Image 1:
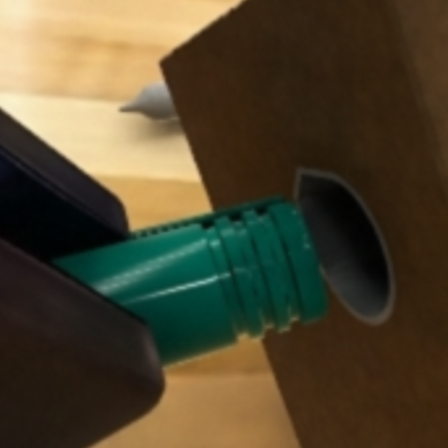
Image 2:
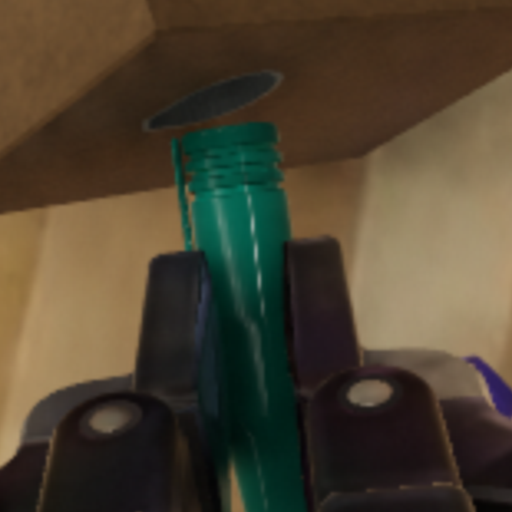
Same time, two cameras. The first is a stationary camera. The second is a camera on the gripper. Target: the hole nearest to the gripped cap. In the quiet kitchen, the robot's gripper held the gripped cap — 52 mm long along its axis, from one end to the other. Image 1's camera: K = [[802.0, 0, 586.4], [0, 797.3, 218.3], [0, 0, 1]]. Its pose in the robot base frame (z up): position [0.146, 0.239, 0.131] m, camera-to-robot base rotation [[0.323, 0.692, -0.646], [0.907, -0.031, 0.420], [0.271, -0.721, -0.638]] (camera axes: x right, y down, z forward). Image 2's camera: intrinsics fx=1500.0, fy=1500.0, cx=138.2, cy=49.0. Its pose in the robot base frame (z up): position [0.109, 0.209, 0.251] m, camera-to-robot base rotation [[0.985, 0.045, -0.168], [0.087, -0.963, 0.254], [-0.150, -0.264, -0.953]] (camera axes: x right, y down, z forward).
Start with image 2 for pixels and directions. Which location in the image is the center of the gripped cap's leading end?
(222, 129)
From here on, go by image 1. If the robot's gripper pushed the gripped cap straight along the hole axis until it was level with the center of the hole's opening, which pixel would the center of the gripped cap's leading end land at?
(341, 240)
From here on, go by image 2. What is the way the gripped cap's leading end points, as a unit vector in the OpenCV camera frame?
[-0.14, -0.98, 0.14]
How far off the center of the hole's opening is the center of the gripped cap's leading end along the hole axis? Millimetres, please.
3.8 mm
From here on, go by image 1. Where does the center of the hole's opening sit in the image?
(341, 242)
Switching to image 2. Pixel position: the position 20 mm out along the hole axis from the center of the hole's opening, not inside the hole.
(269, 252)
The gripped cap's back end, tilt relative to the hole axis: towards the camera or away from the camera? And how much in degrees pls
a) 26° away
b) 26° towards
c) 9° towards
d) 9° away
d
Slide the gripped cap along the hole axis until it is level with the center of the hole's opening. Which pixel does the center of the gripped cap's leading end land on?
(212, 102)
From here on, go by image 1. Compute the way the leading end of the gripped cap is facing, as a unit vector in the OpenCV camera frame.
[0.85, -0.27, 0.45]
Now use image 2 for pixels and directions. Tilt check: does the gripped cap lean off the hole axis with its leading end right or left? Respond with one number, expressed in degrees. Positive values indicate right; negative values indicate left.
12
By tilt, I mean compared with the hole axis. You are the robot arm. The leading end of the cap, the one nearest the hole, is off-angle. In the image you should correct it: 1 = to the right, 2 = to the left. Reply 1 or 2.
2
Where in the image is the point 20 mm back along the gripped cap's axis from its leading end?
(246, 291)
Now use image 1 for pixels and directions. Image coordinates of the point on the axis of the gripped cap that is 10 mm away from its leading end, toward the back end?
(199, 284)
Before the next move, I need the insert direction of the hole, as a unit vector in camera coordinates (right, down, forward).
[0.69, -0.32, 0.65]
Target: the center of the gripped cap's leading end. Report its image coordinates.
(307, 253)
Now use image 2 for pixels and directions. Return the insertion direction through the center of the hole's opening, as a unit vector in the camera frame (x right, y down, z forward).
[-0.33, -0.90, 0.30]
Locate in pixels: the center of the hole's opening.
(212, 102)
